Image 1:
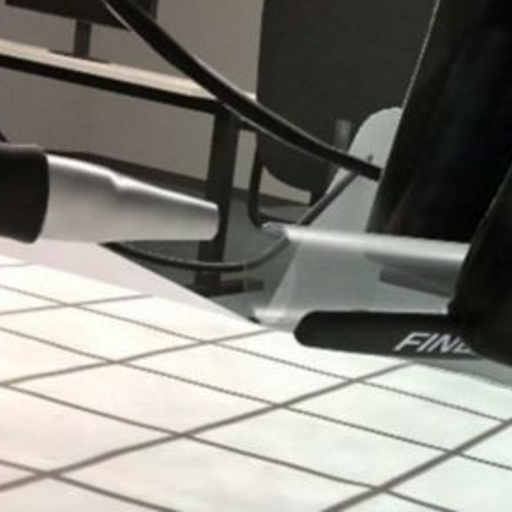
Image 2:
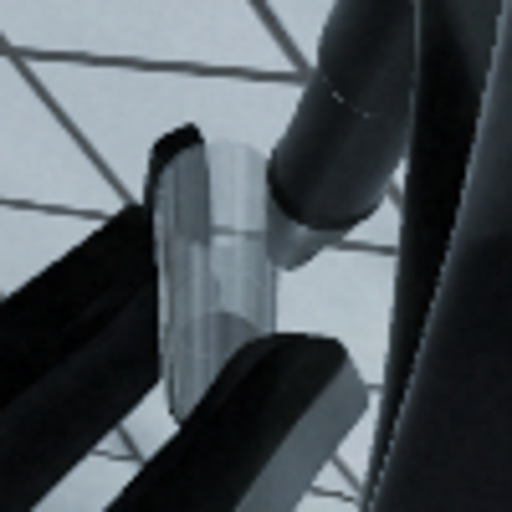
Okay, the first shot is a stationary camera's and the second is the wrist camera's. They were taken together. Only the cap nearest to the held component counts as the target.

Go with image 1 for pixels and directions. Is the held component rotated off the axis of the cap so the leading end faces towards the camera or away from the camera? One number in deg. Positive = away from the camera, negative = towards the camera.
-10
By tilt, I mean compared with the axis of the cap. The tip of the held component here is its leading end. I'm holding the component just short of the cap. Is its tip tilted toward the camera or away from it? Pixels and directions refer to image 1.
Toward the camera.
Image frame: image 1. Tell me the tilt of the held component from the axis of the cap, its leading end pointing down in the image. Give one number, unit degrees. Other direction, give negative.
3
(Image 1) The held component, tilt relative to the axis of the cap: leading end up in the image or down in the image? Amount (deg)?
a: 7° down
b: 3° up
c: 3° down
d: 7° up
c
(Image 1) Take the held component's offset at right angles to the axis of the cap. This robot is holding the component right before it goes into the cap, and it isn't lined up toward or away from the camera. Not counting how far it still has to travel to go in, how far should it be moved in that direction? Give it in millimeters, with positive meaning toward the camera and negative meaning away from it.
+7 mm
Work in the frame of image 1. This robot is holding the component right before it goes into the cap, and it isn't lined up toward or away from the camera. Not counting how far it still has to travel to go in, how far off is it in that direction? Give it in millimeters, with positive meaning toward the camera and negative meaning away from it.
-7 mm
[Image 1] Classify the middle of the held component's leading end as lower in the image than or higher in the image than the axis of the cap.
Higher
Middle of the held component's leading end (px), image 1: (215, 221)
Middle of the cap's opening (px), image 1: (269, 274)
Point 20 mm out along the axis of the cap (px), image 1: (44, 259)
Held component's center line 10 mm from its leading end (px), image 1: (103, 205)
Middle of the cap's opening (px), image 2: (219, 194)
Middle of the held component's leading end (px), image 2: (288, 250)
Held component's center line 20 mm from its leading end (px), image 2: (339, 152)
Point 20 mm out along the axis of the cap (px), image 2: (218, 71)
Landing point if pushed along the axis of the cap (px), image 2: (287, 262)
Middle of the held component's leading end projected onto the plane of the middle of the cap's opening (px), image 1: (236, 224)
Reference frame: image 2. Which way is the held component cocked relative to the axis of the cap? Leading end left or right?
Left
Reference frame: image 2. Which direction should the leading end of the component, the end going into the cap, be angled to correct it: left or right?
right
